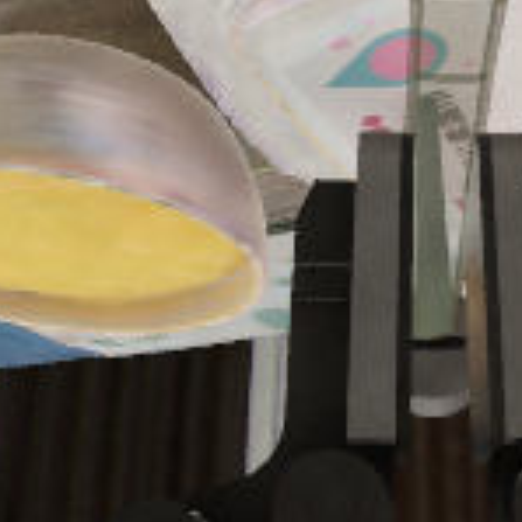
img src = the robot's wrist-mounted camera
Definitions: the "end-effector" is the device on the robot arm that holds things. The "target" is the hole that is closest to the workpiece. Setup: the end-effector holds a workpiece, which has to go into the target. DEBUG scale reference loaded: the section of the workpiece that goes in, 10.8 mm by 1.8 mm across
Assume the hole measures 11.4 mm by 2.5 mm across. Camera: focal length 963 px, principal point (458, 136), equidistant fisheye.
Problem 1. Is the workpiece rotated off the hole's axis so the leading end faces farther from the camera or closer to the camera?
Closer
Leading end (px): (423, 337)
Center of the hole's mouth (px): (435, 342)
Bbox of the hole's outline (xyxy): [402, 335, 468, 350]
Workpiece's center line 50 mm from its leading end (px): (439, 183)
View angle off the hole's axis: 16.6°
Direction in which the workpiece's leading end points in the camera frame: [-0.07, 0.58, 0.81]
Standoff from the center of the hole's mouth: 2 mm
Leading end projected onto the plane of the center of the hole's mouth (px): (423, 339)
